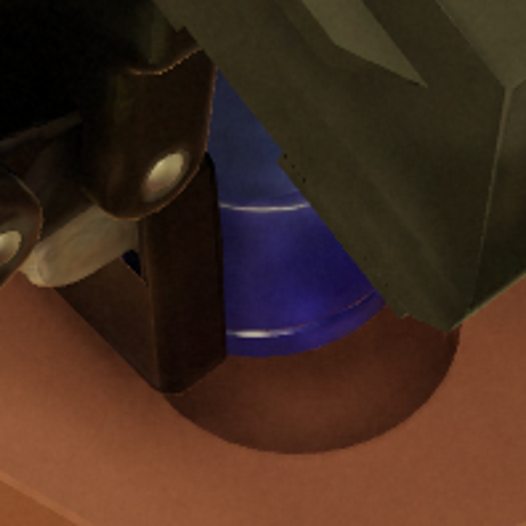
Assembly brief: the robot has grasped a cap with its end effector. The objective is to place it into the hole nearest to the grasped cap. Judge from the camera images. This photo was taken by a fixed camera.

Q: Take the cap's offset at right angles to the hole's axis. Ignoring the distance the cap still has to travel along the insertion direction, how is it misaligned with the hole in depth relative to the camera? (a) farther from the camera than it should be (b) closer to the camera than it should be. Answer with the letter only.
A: a
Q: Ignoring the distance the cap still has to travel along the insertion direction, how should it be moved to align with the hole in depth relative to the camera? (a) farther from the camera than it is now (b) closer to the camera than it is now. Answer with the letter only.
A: b
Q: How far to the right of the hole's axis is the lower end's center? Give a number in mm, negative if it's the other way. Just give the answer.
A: -3
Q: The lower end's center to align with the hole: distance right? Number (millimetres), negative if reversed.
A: +3
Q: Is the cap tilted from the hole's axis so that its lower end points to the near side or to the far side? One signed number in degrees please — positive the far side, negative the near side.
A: -4.8
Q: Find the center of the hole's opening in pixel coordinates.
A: [295, 312]
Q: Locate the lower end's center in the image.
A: [264, 239]
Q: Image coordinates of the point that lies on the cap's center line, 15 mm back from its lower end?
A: [255, 140]
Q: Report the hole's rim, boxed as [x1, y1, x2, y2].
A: [130, 173, 461, 454]
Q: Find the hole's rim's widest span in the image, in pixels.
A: 332 px
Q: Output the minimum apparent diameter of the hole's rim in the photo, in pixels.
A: 279 px
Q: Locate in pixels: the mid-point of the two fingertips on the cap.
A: [274, 224]
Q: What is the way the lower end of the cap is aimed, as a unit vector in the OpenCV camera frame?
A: [0.09, 0.58, 0.81]
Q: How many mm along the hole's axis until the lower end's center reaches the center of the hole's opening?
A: 5 mm
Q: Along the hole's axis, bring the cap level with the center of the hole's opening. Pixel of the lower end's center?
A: [264, 268]
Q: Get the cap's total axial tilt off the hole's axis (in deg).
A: 6.4°
